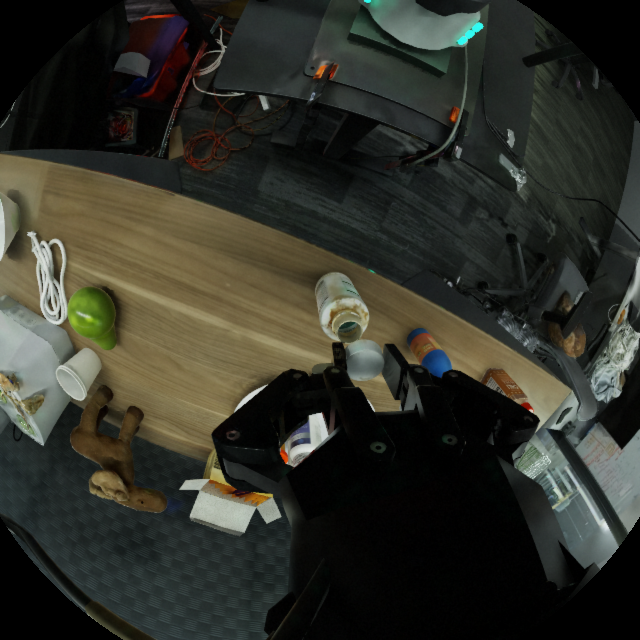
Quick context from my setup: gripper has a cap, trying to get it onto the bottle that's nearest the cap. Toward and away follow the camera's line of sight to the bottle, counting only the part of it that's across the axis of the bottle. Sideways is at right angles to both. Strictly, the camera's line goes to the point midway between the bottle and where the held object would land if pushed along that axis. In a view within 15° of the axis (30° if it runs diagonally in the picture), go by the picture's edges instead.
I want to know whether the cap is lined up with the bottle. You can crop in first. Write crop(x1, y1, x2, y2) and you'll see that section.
crop(290, 280, 390, 380)
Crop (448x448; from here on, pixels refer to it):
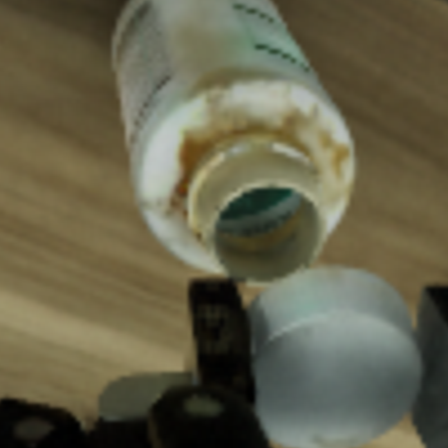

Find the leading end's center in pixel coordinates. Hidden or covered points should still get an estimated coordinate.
(322, 338)

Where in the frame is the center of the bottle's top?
(267, 235)

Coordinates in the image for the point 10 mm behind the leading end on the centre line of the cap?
(332, 382)

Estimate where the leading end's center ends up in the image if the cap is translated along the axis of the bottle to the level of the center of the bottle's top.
(283, 231)

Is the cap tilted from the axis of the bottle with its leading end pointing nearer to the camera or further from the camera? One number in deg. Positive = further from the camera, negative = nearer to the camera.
-2

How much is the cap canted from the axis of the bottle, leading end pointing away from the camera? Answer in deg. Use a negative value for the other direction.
-2

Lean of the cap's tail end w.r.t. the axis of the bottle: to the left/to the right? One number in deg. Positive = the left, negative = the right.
4
